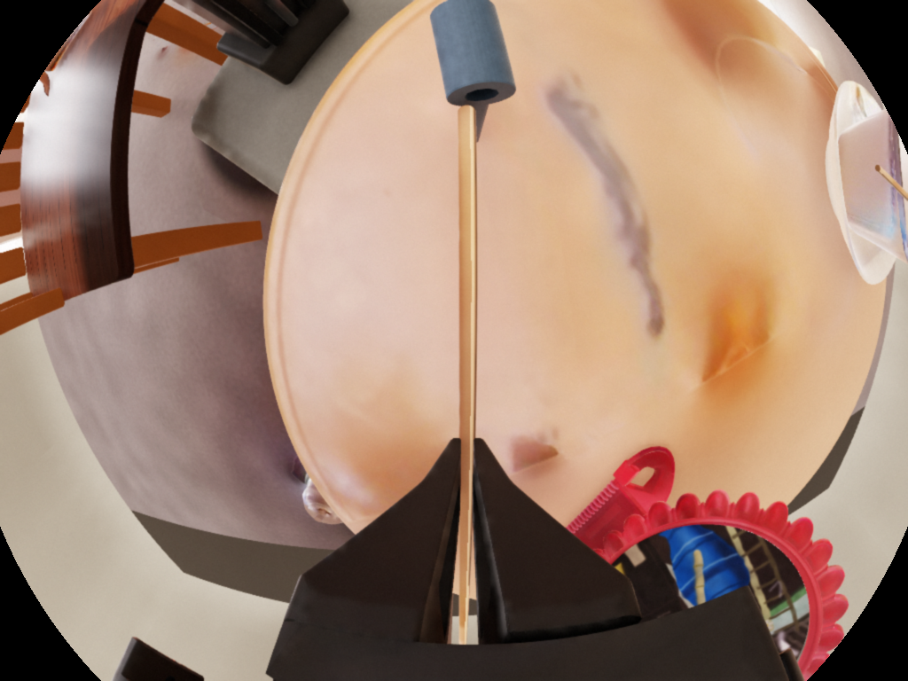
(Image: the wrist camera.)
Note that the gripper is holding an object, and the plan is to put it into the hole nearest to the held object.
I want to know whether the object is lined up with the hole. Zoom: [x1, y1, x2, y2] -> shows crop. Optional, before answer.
[410, 70, 520, 180]
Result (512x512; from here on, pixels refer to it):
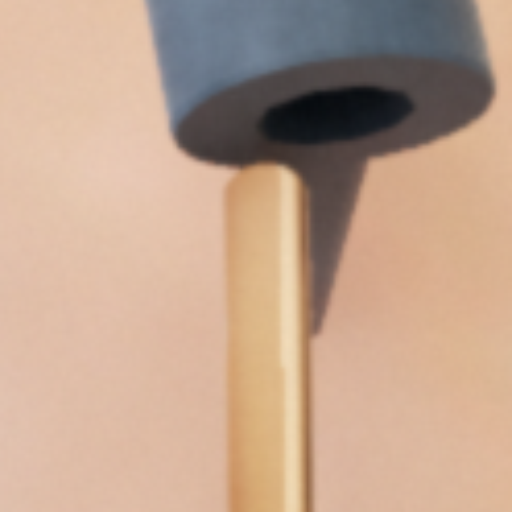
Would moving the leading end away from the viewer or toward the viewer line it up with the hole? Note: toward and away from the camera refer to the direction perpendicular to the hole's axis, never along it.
Toward
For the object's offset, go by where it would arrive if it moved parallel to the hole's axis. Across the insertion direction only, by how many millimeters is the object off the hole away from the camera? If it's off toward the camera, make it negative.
+5.7 mm
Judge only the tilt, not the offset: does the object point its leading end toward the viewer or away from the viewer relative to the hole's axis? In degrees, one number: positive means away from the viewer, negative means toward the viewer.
11
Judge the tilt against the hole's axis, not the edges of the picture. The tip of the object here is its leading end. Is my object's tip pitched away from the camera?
Yes.
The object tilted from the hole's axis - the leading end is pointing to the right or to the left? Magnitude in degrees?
Right, 8°
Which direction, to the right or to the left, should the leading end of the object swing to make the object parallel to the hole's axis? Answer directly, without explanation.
Left
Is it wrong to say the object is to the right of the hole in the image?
Yes
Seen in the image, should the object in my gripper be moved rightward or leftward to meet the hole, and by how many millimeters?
Rightward, 5.3 mm
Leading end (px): (265, 178)
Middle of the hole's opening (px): (334, 116)
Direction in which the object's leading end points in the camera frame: [0.00, -0.99, -0.17]
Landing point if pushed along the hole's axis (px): (261, 155)
